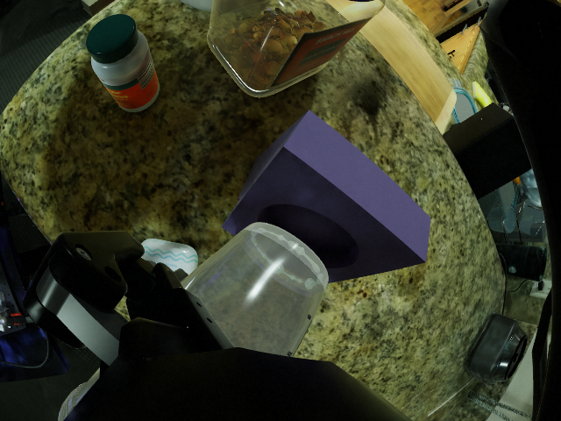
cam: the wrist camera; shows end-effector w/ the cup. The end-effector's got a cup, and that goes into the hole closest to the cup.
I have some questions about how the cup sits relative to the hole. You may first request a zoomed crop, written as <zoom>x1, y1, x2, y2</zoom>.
<zoom>190, 150, 430, 390</zoom>
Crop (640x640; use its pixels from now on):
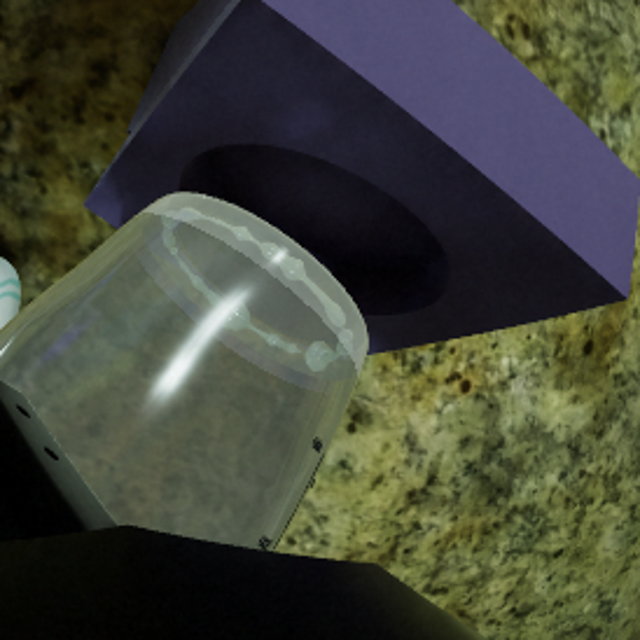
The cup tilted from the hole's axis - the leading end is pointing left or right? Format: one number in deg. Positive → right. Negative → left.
11
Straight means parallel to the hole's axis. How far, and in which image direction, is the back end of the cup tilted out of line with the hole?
11° to the left
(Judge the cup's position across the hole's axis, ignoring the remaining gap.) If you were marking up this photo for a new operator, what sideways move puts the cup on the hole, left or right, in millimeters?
Right, 6.8 mm
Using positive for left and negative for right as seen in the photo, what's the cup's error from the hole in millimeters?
+6.8 mm
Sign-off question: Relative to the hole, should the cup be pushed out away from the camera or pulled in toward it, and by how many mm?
In toward the camera, 10.7 mm
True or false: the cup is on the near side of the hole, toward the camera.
False
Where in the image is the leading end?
(262, 277)
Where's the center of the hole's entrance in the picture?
(308, 241)
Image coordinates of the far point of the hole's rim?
(283, 291)
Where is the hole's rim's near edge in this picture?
(345, 168)
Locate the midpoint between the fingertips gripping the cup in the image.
(101, 460)
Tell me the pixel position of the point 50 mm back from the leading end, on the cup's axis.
(144, 429)
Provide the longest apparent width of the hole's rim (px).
289 px
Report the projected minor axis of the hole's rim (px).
136 px
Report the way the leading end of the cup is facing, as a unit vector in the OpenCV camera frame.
[0.58, -0.67, 0.47]
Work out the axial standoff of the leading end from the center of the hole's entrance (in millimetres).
9.6 mm
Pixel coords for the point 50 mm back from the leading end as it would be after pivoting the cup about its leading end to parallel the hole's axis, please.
(177, 449)
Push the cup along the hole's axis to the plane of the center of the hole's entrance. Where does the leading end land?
(277, 247)
